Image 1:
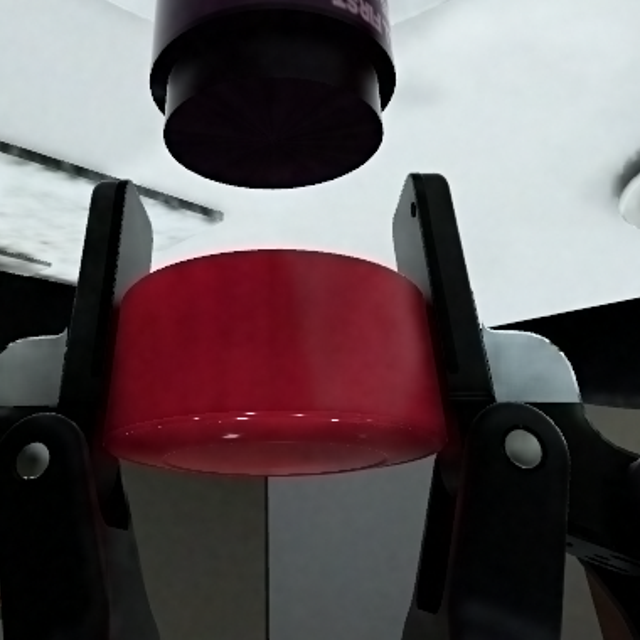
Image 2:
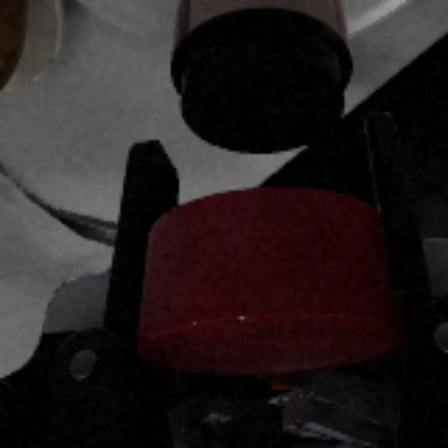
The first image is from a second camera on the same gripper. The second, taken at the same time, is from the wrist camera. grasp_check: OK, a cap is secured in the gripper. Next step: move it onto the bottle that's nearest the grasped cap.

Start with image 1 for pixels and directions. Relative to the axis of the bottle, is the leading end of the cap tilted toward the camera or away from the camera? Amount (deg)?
away, 5°
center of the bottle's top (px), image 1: (273, 141)
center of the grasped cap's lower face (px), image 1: (272, 313)
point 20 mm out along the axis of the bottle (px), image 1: (274, 239)
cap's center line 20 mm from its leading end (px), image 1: (274, 443)
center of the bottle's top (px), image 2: (263, 109)
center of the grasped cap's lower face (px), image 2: (268, 235)
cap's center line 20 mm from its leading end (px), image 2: (272, 343)
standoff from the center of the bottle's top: 33.0 mm
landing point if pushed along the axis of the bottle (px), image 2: (265, 108)
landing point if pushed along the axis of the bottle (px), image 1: (270, 142)
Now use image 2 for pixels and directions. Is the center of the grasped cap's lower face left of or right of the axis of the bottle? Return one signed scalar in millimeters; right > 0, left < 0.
0.5
